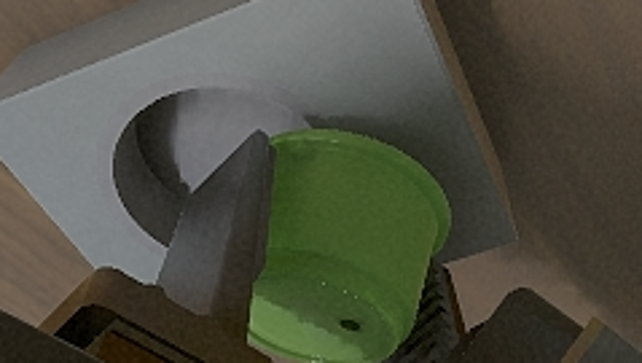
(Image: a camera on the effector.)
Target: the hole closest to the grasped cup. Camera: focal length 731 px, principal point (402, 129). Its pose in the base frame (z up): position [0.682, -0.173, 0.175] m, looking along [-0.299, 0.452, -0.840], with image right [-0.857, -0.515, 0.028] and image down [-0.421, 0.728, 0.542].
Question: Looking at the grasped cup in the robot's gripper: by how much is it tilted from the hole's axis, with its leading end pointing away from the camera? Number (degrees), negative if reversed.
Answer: -15

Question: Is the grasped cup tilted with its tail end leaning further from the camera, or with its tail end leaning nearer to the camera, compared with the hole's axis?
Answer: Further

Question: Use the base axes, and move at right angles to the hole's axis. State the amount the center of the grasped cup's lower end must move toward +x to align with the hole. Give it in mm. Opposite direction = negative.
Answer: 24.3

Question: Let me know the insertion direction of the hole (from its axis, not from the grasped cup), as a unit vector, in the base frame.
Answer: [0.00, 0.00, -1.00]

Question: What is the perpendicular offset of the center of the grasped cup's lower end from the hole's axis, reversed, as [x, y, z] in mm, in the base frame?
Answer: [24.3, 14.1, 0.0]

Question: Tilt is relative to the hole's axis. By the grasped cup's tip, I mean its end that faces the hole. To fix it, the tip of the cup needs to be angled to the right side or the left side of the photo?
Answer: It needs to be angled to the left side.

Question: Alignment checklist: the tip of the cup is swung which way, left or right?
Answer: right

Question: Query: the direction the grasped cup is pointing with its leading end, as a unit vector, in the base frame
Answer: [-0.05, -0.30, -0.95]

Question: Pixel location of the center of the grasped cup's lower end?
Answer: (343, 203)

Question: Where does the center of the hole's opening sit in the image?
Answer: (226, 183)

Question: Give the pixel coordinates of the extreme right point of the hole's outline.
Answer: (336, 201)

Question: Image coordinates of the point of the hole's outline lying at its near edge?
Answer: (238, 89)

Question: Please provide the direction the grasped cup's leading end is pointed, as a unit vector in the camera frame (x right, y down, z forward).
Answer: [0.17, -0.71, 0.68]

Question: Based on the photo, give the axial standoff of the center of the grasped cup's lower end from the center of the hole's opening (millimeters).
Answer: 7.7 mm

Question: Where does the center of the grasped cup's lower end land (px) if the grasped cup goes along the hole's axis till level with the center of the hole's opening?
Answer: (344, 183)
